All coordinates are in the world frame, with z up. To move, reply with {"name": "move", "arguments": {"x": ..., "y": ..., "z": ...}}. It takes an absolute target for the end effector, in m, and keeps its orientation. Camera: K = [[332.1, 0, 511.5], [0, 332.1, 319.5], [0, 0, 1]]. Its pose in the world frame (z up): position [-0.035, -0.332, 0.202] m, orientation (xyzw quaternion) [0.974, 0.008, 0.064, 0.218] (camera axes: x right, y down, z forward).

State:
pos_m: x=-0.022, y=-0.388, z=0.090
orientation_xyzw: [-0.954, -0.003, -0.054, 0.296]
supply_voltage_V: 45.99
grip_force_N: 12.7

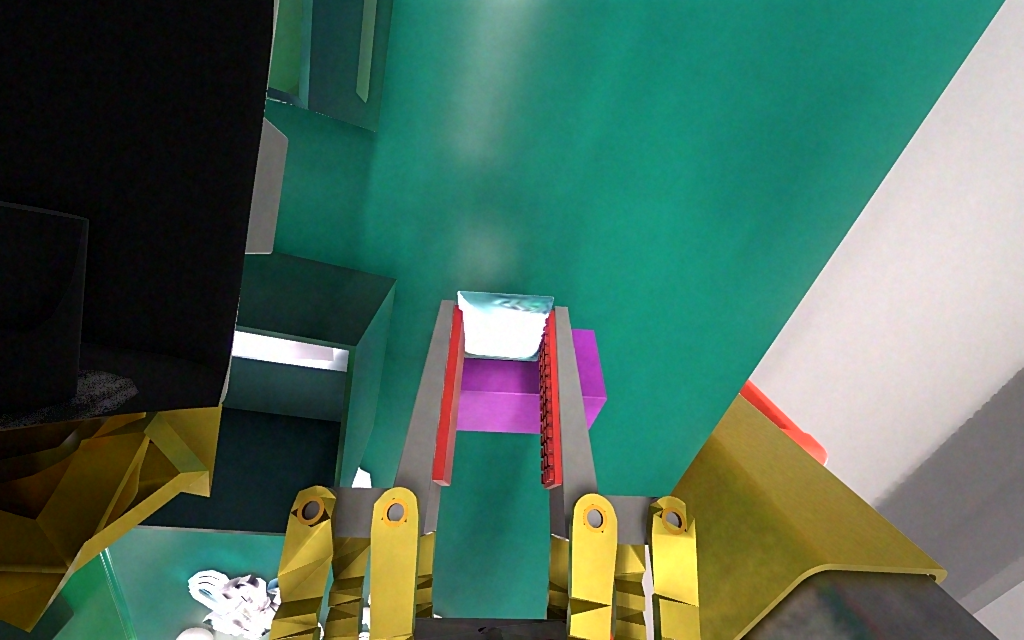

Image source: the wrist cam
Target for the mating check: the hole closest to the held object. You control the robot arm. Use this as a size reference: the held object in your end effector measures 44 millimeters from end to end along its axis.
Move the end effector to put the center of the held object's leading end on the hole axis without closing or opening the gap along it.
{"name": "move", "arguments": {"x": -0.021, "y": -0.386, "z": 0.086}}
